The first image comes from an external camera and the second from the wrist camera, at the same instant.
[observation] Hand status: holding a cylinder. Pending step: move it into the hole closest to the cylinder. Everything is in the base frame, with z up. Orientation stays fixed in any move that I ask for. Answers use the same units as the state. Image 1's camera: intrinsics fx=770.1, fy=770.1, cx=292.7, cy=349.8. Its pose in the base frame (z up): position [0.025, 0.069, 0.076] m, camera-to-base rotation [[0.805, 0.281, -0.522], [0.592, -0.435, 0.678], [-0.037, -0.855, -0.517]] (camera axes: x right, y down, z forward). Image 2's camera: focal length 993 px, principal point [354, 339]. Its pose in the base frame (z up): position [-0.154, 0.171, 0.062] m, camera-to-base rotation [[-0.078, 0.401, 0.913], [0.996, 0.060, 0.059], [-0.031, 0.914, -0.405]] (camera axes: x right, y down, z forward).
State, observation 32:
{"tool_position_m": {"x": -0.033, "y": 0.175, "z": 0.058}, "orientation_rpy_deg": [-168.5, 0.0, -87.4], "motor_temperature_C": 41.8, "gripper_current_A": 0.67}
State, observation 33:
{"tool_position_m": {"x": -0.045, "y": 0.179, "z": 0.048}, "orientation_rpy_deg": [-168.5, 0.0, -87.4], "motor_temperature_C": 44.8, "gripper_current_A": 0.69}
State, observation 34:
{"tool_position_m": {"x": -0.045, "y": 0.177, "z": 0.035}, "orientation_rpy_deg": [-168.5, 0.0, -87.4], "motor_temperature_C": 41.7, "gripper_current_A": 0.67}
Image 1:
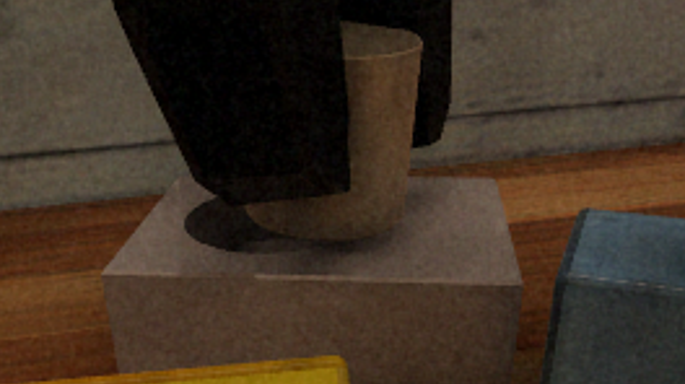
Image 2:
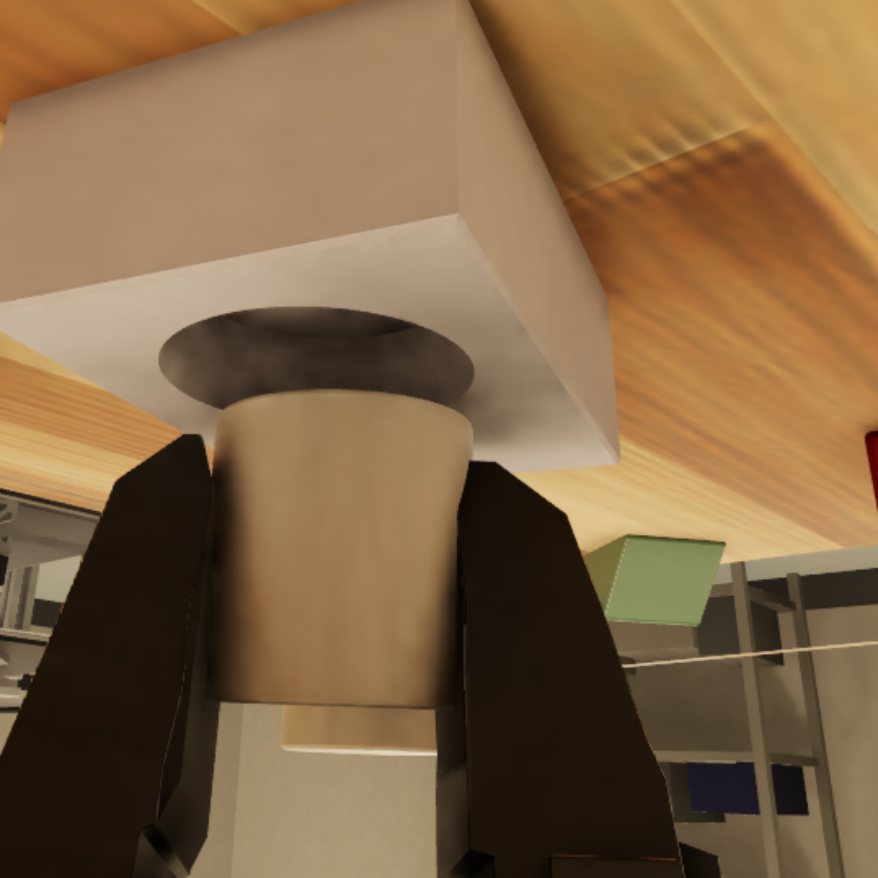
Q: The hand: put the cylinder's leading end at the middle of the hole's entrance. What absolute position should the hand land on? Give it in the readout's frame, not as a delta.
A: {"x": -0.054, "y": 0.173, "z": 0.033}

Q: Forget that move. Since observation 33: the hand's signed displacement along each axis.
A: {"x": 0.000, "y": -0.002, "z": -0.013}

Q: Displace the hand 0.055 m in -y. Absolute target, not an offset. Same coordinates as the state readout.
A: {"x": -0.045, "y": 0.122, "z": 0.035}
